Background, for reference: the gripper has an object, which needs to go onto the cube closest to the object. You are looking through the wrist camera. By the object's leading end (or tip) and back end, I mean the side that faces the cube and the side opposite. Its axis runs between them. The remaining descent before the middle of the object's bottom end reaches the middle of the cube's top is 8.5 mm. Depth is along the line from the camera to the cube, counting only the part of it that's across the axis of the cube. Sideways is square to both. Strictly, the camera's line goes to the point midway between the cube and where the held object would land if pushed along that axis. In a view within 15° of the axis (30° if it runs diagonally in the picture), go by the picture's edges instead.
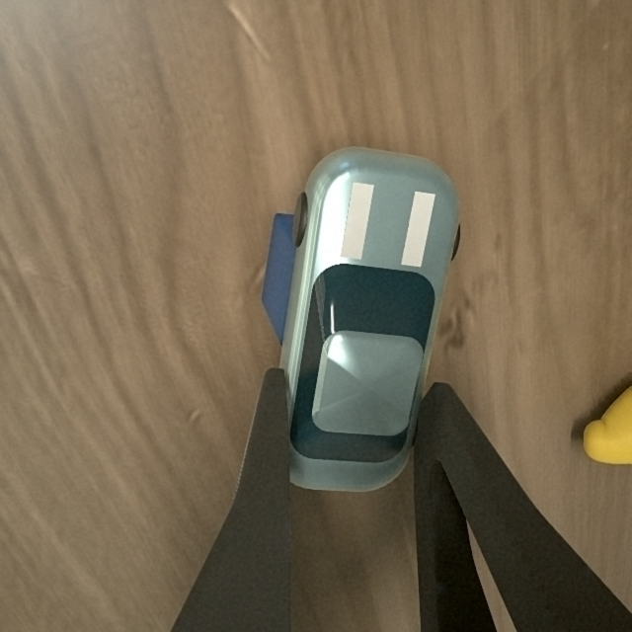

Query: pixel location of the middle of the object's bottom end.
(352, 320)
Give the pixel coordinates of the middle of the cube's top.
(341, 303)
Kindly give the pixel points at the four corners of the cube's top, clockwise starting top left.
(296, 247), (404, 254), (380, 351), (279, 350)
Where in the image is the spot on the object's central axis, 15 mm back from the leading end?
(368, 342)
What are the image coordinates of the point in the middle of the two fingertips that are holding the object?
(352, 389)
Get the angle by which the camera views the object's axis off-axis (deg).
21
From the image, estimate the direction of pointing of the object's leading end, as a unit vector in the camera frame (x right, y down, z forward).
[-0.15, -0.28, 0.95]
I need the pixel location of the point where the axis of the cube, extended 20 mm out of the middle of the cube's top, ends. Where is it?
(371, 346)
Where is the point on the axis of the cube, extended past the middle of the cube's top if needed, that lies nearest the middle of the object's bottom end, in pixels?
(353, 320)
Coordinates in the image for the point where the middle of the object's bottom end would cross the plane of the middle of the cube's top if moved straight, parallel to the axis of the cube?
(340, 303)
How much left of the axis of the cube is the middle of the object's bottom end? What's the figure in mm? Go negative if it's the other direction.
0
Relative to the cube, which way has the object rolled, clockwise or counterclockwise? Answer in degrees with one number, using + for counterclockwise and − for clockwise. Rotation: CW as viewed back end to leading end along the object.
-1
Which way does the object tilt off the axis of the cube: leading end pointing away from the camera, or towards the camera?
Away
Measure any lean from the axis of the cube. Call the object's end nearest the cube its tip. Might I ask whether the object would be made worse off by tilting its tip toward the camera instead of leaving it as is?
No
